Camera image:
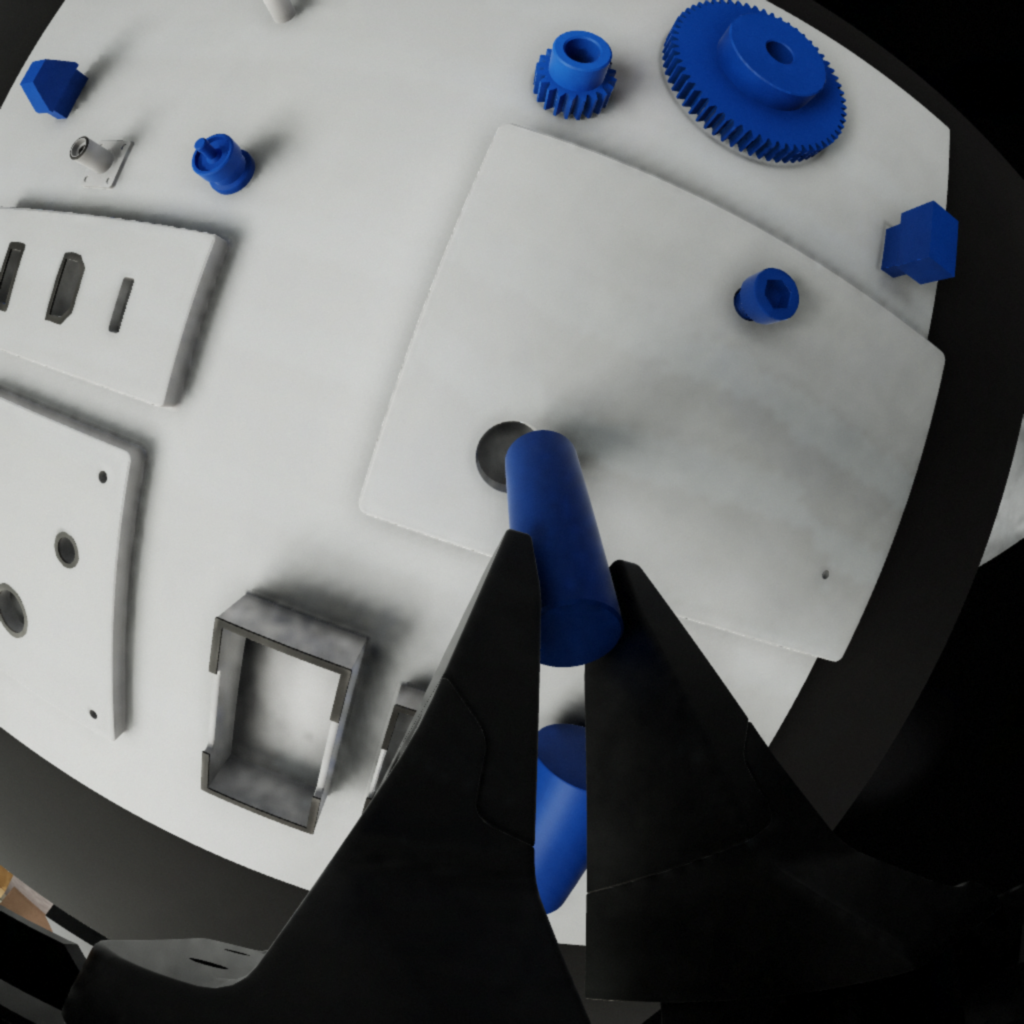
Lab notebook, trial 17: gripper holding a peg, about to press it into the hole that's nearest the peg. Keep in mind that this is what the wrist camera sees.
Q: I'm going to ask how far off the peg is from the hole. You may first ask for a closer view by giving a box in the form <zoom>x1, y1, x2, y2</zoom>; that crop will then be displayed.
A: <zoom>370, 230, 790, 650</zoom>
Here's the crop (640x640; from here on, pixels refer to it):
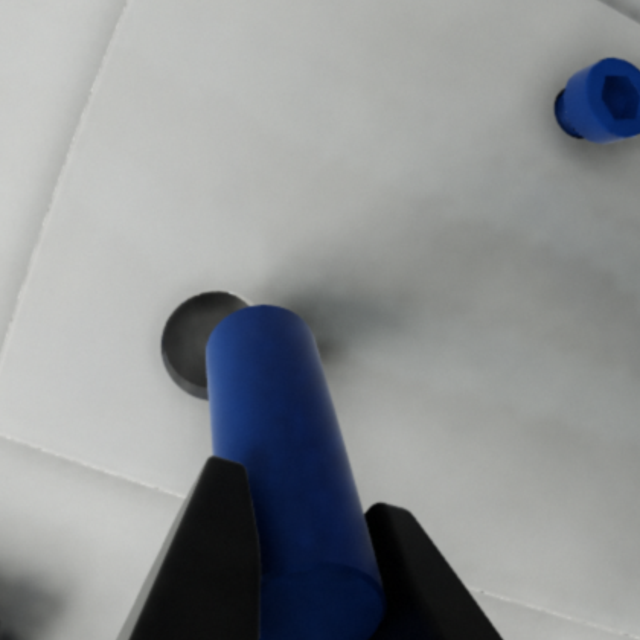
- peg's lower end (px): [260, 351]
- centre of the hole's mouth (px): [216, 346]
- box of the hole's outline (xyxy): [162, 291, 271, 400]
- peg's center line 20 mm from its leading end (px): [275, 436]
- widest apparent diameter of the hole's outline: 110 px
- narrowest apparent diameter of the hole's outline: 107 px
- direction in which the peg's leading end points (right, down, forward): [-0.05, -0.61, 0.79]
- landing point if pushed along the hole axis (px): [256, 347]
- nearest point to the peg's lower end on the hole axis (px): [218, 350]
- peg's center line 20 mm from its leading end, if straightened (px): [277, 366]
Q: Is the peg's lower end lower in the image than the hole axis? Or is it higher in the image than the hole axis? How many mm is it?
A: 0 mm
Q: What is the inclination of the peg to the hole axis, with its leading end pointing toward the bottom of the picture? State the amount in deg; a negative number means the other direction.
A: -27
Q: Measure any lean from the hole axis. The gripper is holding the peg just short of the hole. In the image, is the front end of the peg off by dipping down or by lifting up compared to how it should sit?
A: up
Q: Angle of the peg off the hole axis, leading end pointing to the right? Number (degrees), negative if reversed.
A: 0
